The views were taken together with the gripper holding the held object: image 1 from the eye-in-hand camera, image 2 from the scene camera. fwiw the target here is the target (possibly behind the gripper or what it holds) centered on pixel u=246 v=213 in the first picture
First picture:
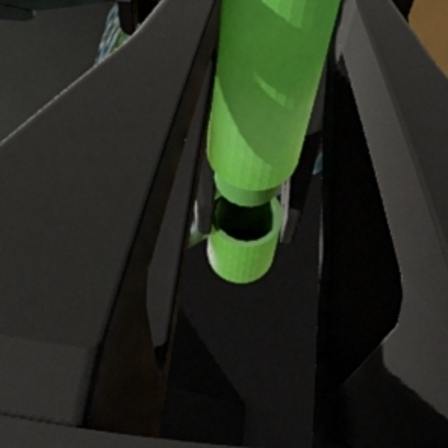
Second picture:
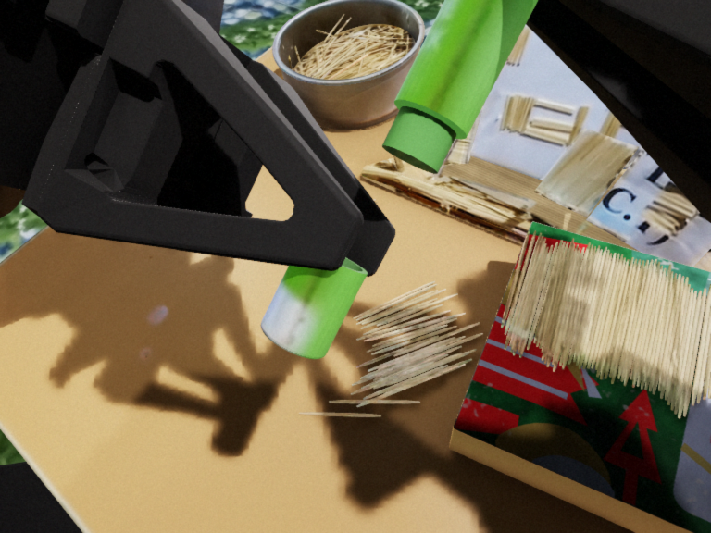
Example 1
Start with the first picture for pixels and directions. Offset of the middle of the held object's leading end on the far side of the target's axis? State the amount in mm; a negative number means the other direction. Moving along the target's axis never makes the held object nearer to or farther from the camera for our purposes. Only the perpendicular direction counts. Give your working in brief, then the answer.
The first picture: leading end at (248, 177), target at (246, 213)
The second picture: leading end at (409, 160), target at (334, 256)
Let g be the gap along the axis, d the offset away from the first picture's camera, and s the offset to the right in the first picture
s ≈ -0.8 mm
In the first picture it looks 8.0 mm out along the axis: 0.48 g + 0.88 d = 8.0
In the second picture it looks 28.5 mm out along the axis: 0.99 g + 0.07 d + 0.11 s = 28.5
Solving: g = 29.4 mm, d = -6.9 mm
=> -6.9
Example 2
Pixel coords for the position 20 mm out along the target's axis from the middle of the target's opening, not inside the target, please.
(252, 173)
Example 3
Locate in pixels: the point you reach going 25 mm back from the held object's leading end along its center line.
(259, 107)
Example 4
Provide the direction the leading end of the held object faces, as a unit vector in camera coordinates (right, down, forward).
[-0.10, 0.56, 0.82]
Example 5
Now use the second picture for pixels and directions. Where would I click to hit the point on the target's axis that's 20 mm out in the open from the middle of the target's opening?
(369, 185)
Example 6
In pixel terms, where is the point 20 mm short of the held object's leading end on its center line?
(449, 81)
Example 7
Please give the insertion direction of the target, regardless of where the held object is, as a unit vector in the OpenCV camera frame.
[-0.45, 0.89, 0.13]
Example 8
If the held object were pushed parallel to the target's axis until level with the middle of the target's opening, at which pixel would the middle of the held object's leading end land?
(354, 269)
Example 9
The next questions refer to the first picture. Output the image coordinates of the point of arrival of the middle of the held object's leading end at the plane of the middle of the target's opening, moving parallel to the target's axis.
(239, 237)
